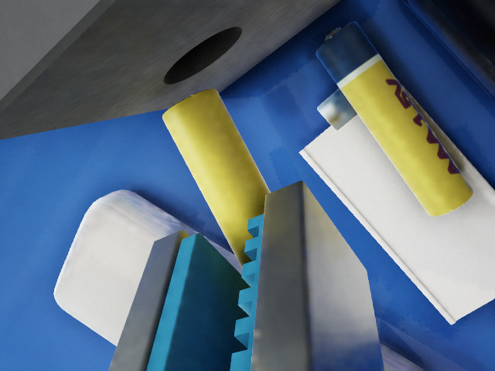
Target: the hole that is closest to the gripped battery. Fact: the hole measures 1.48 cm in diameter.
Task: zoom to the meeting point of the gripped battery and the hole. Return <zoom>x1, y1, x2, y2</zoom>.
<zoom>50, 0, 330, 280</zoom>
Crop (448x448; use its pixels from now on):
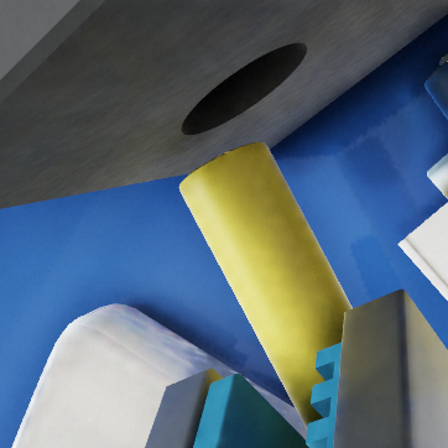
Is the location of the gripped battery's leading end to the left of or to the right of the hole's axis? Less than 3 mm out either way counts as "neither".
Left
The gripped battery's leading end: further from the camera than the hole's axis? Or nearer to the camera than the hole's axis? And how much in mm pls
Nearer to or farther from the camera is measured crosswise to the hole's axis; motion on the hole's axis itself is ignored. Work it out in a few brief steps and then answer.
Leading end at (221, 163), hole at (244, 91)
Gap along the axis ≈ 3.9 mm
Pushed straight in, it lands at (199, 131)
Its miss has a component of 8.4 px further from the camera
Scale that way ≈ 2.38 px/mm
Offset = 8.4 / 2.38 = 3.5 mm
So: Further, 3.5 mm
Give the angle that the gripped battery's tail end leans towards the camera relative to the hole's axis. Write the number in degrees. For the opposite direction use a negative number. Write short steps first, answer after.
If it were straight, the gripped battery would be seen about 80° from end-on
It's seen about 79° from end-on
Its tail end leans 80 - 79 = 1° nearer to the camera, so its leading end points further from the camera
So: 1
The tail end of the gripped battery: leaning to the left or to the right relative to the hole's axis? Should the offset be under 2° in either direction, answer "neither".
Left
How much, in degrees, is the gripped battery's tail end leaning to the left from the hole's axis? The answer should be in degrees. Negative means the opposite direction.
6
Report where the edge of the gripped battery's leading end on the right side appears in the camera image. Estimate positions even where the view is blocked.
(264, 140)
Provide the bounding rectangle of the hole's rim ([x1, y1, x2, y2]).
[181, 42, 307, 134]
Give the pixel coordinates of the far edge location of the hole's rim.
(251, 106)
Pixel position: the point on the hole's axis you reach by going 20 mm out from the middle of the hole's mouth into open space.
(356, 259)
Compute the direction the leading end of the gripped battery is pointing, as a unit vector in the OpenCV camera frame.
[-0.47, -0.88, -0.04]
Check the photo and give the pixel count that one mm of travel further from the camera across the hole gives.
2.6
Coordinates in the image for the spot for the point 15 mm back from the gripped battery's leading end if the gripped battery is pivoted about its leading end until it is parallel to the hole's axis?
(301, 282)
